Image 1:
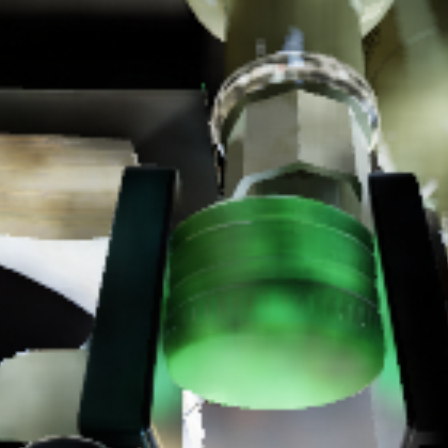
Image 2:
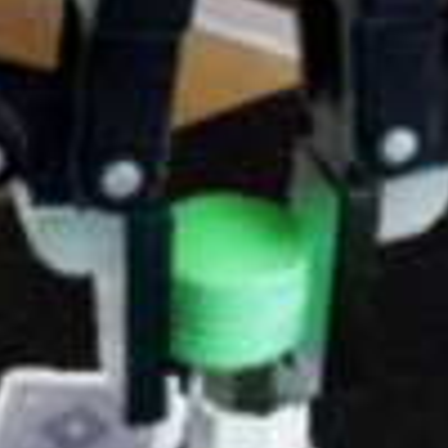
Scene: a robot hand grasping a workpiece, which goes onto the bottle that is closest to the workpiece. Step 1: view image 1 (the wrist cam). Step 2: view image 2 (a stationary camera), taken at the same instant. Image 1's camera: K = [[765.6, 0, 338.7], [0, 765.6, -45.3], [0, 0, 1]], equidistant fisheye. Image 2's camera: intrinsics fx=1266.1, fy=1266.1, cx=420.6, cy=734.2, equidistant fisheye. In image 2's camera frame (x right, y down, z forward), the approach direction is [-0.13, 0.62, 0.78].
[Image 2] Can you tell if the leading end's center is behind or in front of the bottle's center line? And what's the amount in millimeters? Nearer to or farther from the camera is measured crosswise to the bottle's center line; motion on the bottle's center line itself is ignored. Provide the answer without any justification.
behind, 3.3 mm

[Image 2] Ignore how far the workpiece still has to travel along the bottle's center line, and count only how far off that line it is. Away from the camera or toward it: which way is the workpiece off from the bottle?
away

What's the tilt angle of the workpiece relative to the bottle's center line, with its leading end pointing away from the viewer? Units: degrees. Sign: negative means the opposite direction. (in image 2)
5

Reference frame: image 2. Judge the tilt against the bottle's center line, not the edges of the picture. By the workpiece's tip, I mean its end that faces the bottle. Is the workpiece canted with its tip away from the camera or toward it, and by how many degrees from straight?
Tip away from the camera, 5°

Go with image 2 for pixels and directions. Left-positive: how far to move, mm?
-5.0 mm
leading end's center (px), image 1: x=271, y=247
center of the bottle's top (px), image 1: x=300, y=213
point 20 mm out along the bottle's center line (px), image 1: x=306, y=339
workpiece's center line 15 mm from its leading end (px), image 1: x=273, y=358
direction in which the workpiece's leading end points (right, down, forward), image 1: [-0.06, -0.59, 0.81]
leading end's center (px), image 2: x=221, y=323
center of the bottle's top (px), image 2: x=250, y=384
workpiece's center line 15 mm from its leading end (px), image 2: x=226, y=246
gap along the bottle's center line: 9.4 mm
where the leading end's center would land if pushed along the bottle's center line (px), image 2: x=219, y=371
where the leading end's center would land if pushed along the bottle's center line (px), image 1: x=271, y=191
